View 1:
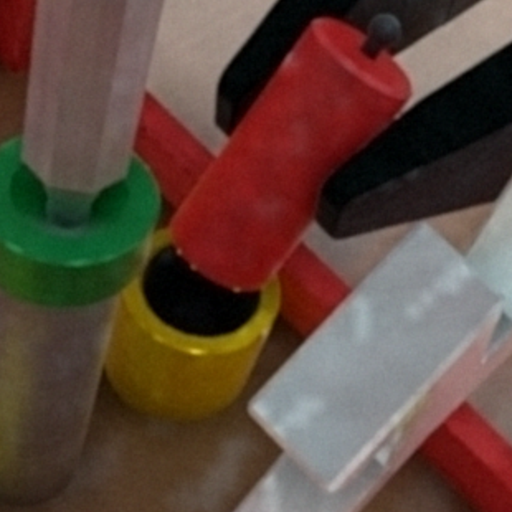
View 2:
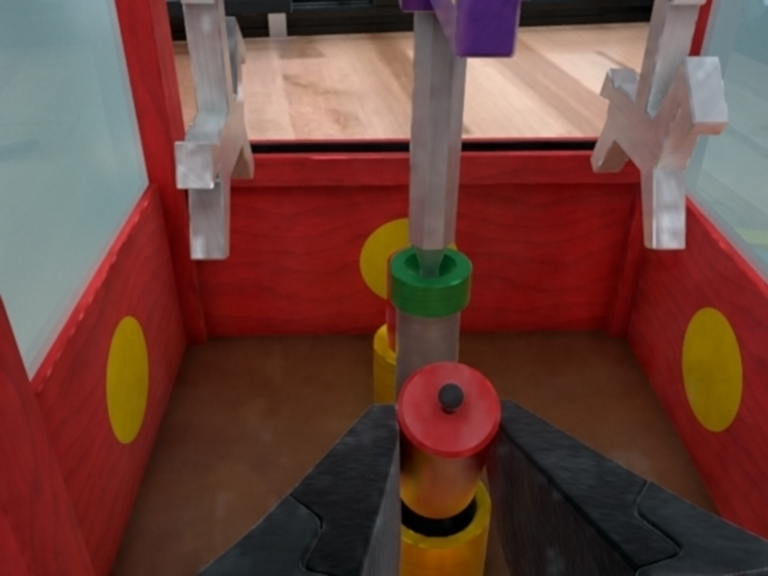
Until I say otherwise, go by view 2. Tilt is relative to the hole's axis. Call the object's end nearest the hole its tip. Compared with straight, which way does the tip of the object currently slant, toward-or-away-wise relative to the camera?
Away from the camera
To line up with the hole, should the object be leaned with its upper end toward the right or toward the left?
Its upper end should be leaned toward the left.
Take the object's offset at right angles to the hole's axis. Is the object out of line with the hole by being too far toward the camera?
Yes
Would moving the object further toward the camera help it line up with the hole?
No
